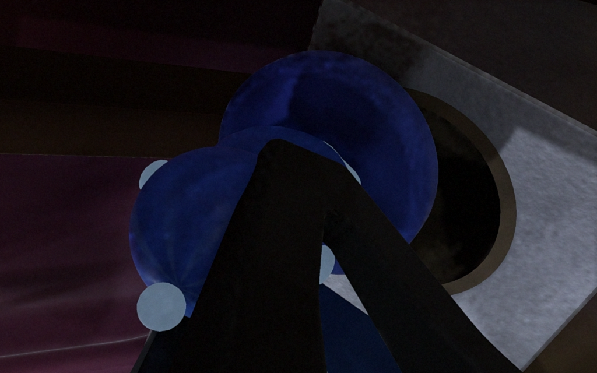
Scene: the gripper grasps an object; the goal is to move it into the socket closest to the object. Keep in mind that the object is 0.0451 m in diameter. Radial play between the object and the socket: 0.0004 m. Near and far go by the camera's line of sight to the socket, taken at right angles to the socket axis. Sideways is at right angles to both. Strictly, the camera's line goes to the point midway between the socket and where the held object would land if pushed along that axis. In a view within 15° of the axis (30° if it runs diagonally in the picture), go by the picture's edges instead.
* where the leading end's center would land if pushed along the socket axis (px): (361, 135)
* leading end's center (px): (327, 162)
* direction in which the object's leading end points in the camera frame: [0.44, -0.37, 0.82]
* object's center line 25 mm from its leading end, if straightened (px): (254, 220)

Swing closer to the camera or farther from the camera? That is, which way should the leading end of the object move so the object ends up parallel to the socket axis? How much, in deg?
8° closer

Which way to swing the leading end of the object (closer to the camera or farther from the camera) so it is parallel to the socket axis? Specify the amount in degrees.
8° closer
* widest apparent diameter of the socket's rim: 208 px
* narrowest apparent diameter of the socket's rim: 166 px
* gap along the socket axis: 15 mm
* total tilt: 8°
